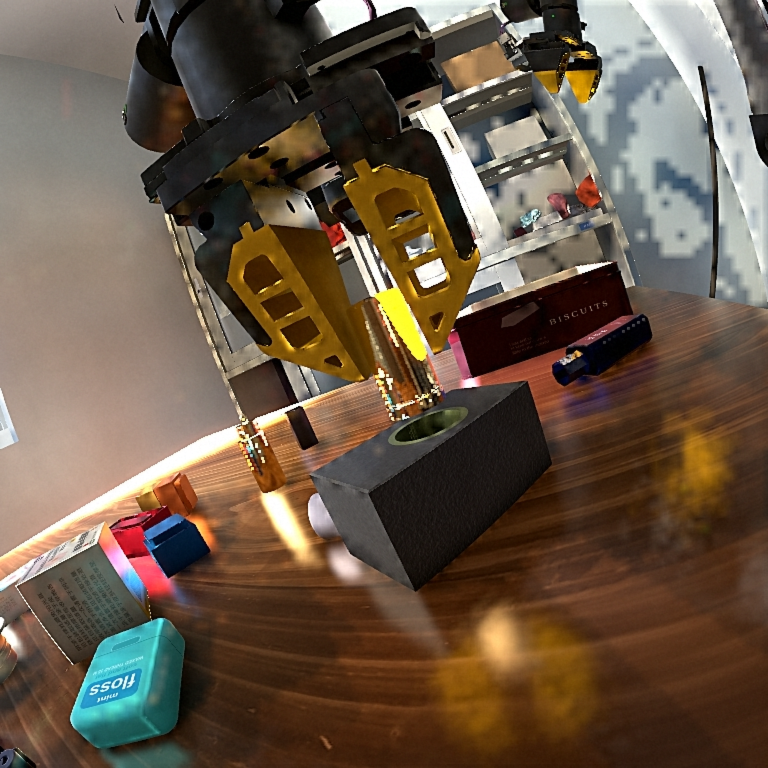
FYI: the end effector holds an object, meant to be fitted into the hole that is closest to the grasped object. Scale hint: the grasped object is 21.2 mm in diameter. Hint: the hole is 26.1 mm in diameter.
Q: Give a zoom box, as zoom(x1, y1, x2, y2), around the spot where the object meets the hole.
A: zoom(280, 240, 500, 460)
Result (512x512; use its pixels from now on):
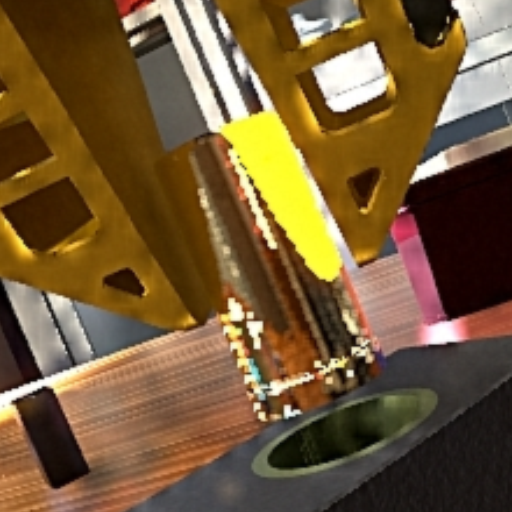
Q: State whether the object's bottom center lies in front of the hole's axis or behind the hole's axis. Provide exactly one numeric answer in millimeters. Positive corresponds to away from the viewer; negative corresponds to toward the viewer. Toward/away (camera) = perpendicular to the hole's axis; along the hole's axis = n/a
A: -3.4
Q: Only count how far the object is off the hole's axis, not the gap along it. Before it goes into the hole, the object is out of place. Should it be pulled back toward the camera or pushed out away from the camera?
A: Pushed out
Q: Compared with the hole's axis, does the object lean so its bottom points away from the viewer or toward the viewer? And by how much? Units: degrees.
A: toward, 1°
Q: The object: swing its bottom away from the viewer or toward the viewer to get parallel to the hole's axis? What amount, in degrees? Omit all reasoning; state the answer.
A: away, 1°
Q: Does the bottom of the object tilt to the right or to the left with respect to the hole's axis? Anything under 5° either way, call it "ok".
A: ok
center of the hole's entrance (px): [344, 430]
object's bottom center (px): [322, 389]
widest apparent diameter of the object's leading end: 139 px
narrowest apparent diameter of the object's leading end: 29 px
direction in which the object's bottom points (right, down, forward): [0.39, 0.91, 0.12]
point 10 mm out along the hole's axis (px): [321, 372]
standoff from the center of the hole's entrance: 8.3 mm
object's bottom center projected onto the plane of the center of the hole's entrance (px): [341, 438]
